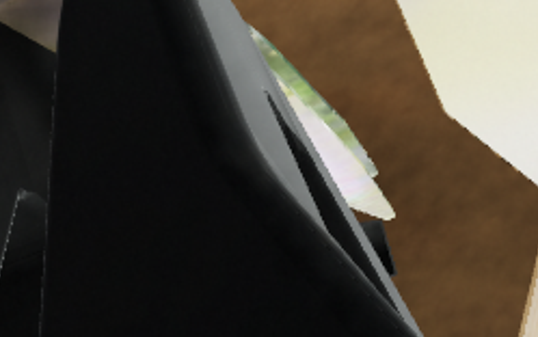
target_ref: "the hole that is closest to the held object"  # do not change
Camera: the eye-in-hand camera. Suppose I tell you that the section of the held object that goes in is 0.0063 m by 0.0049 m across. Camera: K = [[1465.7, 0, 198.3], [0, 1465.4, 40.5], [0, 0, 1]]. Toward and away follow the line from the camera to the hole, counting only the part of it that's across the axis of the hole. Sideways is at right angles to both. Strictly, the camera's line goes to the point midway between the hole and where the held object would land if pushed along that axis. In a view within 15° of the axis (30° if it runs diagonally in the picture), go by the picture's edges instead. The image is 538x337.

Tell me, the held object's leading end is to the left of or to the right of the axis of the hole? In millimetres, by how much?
5 mm right

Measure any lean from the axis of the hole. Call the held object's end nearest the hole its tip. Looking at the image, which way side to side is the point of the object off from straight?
Right

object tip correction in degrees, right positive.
-7

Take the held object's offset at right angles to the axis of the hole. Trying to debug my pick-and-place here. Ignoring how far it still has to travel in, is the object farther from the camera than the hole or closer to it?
Farther

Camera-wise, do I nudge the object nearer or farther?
nearer

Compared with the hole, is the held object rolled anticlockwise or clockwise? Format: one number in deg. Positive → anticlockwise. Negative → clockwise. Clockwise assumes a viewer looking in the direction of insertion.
4

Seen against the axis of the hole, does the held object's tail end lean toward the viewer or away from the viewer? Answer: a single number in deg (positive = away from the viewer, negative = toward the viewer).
-14

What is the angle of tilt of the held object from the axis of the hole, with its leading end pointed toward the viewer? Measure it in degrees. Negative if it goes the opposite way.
-14

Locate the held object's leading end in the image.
(381, 194)

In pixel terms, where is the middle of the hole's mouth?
(361, 255)

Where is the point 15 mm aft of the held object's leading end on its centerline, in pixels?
(355, 176)

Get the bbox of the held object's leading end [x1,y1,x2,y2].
[365, 167, 396, 221]

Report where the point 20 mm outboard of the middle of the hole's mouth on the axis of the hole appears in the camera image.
(326, 190)

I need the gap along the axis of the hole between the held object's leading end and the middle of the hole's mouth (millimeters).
9

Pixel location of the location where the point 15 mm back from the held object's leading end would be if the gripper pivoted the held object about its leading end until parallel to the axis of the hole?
(356, 139)

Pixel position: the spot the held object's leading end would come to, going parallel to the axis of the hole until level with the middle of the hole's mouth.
(394, 223)
